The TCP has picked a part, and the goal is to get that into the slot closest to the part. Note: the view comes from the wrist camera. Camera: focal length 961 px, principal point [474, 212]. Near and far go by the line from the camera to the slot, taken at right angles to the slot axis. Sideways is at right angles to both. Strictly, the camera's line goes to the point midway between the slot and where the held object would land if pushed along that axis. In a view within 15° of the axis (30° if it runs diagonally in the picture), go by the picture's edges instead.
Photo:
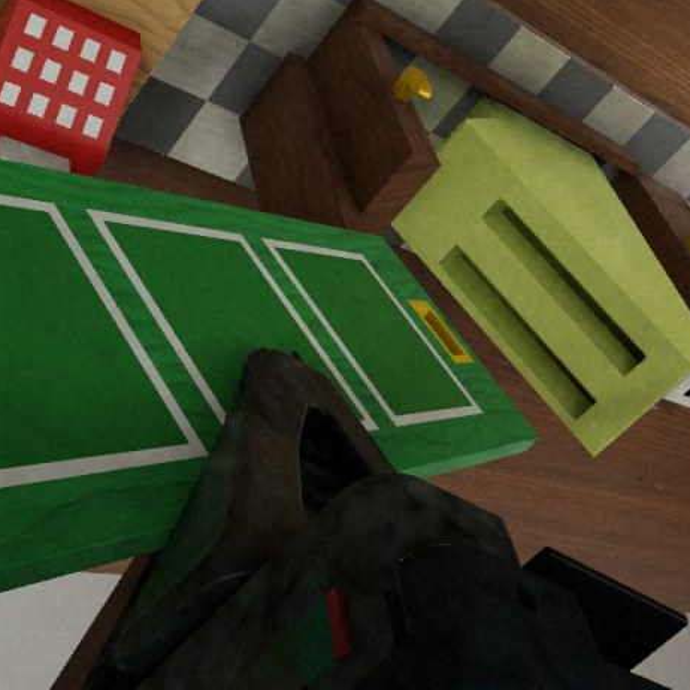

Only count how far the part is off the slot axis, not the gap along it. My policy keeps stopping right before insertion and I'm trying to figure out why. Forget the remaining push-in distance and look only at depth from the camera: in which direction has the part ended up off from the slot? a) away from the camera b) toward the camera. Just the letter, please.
b
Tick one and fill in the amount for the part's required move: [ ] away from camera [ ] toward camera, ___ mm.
Away from camera, 2.3 mm
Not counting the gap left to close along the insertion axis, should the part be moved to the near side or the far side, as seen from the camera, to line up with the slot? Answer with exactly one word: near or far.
far
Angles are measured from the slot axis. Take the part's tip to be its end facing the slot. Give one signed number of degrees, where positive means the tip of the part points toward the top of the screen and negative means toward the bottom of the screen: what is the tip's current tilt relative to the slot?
-12
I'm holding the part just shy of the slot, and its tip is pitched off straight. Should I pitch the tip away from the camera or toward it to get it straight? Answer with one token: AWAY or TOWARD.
TOWARD
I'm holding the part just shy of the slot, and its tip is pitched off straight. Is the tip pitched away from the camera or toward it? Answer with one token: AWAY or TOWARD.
AWAY
